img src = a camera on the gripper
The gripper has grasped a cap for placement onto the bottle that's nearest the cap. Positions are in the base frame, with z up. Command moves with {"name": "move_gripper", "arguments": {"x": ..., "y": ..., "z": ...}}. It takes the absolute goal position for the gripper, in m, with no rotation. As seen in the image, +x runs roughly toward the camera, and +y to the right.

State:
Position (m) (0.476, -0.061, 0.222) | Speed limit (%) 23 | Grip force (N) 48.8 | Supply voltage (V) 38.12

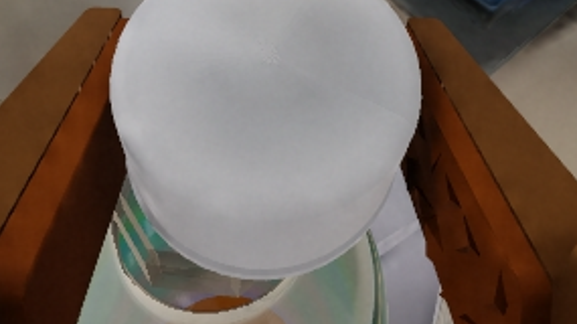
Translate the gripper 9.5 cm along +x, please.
{"name": "move_gripper", "arguments": {"x": 0.571, "y": -0.061, "z": 0.222}}
